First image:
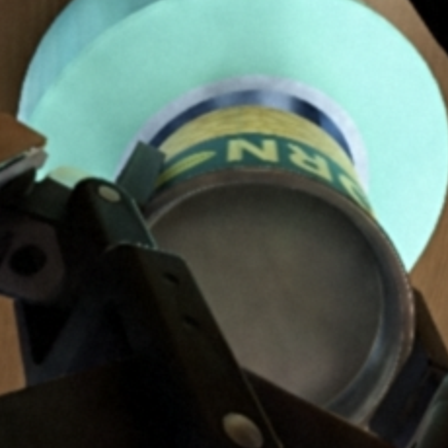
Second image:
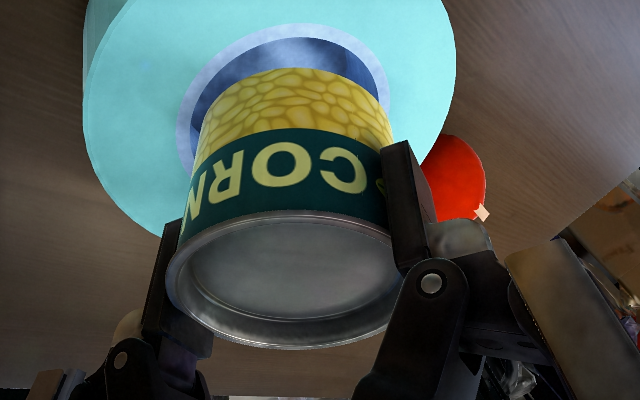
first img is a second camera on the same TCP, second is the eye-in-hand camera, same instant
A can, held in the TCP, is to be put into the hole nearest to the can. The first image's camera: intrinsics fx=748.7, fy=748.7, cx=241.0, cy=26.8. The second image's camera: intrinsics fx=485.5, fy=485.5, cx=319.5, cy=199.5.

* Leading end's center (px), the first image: [250, 217]
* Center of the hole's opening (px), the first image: [244, 197]
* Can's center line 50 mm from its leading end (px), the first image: [251, 310]
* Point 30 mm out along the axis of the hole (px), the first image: [270, 262]
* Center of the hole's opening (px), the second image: [289, 130]
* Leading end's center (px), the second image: [297, 148]
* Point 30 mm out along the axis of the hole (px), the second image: [316, 185]
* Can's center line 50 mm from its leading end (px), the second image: [296, 275]
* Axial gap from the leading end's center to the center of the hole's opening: 10 mm
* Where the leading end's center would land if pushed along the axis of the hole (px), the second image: [289, 131]
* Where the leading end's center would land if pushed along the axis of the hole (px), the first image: [242, 198]
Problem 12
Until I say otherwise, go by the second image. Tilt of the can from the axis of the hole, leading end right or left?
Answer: Right
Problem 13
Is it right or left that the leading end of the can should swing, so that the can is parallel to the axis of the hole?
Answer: Left
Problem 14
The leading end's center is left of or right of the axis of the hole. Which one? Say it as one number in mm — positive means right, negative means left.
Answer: 0
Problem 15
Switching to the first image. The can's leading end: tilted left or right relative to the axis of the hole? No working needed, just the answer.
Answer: Right
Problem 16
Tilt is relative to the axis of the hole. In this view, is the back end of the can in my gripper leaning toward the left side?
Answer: Yes
